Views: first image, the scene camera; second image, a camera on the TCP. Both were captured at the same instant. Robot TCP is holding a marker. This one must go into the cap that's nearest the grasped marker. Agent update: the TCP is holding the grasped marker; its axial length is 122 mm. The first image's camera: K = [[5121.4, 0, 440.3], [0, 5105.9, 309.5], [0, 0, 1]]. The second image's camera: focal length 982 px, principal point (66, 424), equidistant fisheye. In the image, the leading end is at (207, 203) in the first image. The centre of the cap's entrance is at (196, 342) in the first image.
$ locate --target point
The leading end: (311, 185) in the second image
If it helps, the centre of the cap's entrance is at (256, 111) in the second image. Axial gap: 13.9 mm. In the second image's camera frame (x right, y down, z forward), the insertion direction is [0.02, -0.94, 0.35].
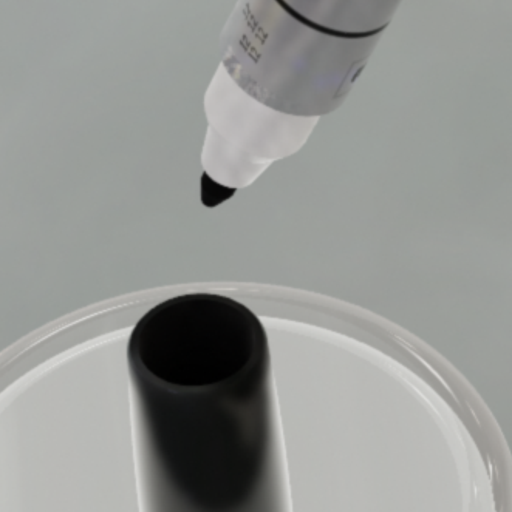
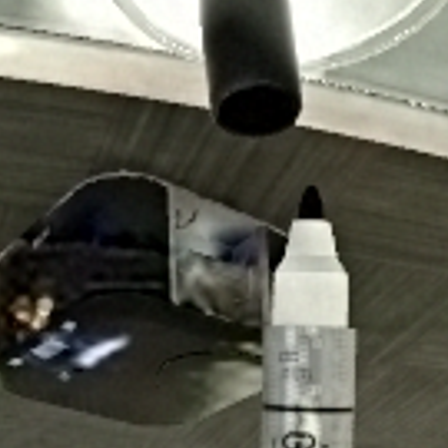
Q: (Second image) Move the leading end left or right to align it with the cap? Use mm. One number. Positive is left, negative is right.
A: 7.9

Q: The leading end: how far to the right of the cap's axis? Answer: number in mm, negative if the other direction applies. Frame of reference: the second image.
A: 7.9

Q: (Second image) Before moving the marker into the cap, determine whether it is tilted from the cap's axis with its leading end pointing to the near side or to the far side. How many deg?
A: 24° to the near side

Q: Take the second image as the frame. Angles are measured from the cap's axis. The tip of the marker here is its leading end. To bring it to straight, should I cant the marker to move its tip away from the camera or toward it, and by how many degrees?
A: Tip away from the camera, 24°

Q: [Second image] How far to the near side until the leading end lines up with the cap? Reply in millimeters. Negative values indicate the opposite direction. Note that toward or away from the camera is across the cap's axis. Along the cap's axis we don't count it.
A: 4.1

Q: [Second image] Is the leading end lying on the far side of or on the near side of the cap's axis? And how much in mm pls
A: 4.1 mm to the far side

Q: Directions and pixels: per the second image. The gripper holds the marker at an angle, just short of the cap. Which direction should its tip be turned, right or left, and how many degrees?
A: Left, 6 degrees

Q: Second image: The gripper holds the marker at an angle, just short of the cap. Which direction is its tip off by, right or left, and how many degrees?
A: Right, 6 degrees
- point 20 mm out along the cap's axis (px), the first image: (182, 222)
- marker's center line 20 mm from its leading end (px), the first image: (271, 87)
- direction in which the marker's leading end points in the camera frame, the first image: [-0.38, 0.63, 0.68]
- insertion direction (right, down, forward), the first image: [0.04, 0.68, 0.73]
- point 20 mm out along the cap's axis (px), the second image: (266, 206)
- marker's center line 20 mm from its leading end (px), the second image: (310, 302)
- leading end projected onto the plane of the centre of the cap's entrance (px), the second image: (302, 121)
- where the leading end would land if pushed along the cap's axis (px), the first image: (216, 286)
